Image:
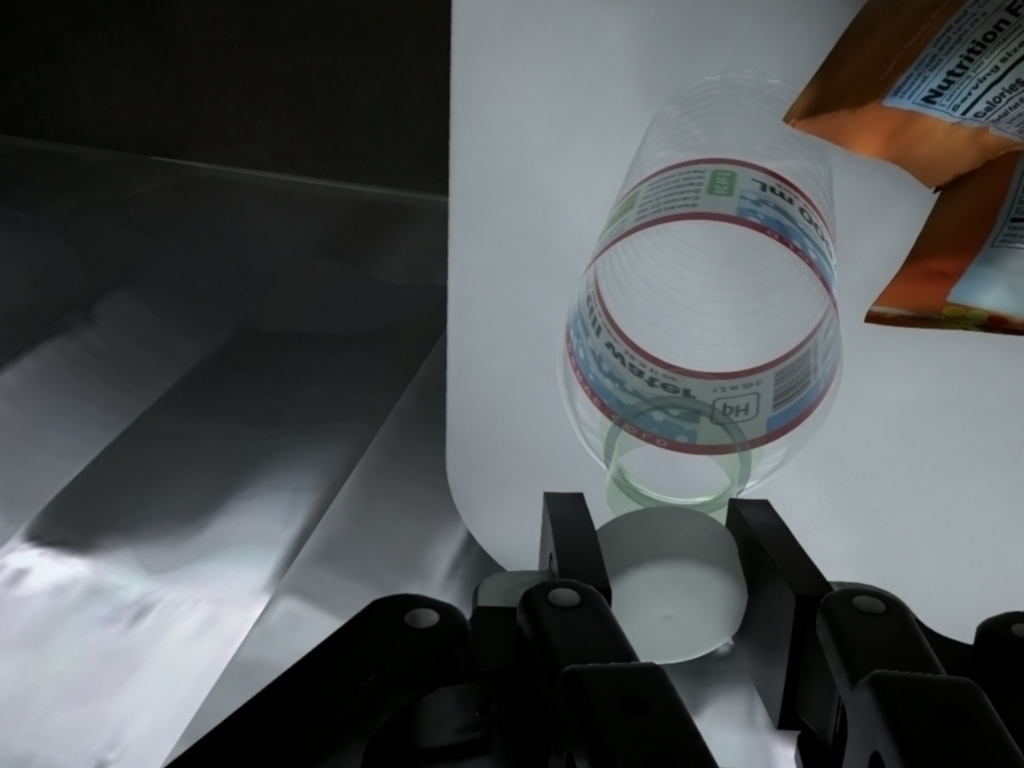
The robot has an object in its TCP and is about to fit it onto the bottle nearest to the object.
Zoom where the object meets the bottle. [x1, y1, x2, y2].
[500, 358, 910, 768]
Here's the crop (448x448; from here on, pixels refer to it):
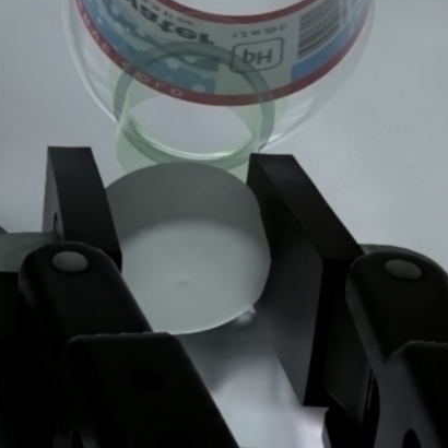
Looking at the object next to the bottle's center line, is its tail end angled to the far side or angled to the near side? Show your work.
Leading end at [171, 225]
10 mm back along its center line: [180, 275]
If it were straight, that would be at [162, 270]
The difference has a component of 2.1 px to the far side
At about 4.73 px/mm, that's 2.1 / 4.73 = 0.4 mm
Its tail end leans asin(0.4 / 10) = 2° that way, so its leading end points to the near side
Final answer: far side
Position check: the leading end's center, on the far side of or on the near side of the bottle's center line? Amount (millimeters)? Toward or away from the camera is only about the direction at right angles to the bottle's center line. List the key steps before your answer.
Leading end at [171, 225], bottle at [192, 112]
Gap along the axis ≈ 26.6 mm
Pushed straight on, it lands at [191, 122]
Its miss has a component of 10.0 px to the far side
Scale that way ≈ 4.47 px/mm
Offset = 10.0 / 4.47 = 2.2 mm
Final answer: 2.2 mm to the far side
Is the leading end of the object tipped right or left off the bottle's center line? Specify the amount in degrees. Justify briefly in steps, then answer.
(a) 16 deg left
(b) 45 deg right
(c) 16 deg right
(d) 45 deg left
Leading end at [171, 225]
10 mm back along its center line: [180, 275]
If it were straight, that would be at [162, 270]
The difference has a component of 19.0 px right
At about 6.82 px/mm, that's 19.0 / 6.82 = 2.8 mm
Its tail end leans asin(2.8 / 10) = 16° that way, so its leading end points left
Final answer: a
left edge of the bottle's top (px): [113, 95]
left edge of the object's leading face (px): [84, 223]
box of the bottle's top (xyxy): [112, 45, 275, 174]
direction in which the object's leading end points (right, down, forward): [-0.02, -0.60, 0.80]
